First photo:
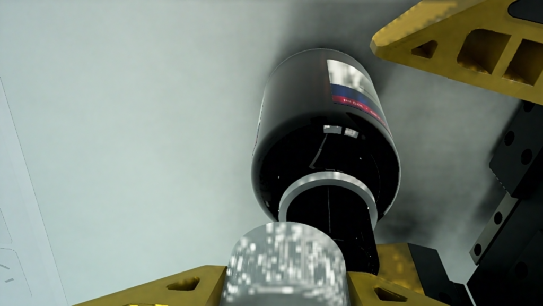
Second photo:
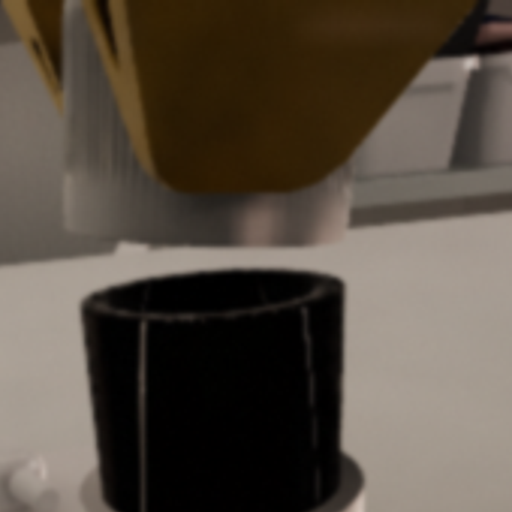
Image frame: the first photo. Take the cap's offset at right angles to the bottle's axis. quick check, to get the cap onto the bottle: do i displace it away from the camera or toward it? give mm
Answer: away from the camera, 3.6 mm

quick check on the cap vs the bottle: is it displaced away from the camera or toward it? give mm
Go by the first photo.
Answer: toward the camera, 3.6 mm

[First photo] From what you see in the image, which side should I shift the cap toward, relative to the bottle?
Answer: The right

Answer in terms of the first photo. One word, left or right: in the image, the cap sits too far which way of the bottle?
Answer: left

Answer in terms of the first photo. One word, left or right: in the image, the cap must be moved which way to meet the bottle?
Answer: right

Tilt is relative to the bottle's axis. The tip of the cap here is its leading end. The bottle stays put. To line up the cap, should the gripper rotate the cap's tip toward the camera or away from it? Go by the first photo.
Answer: Rotate the tip 6.2° toward the camera.
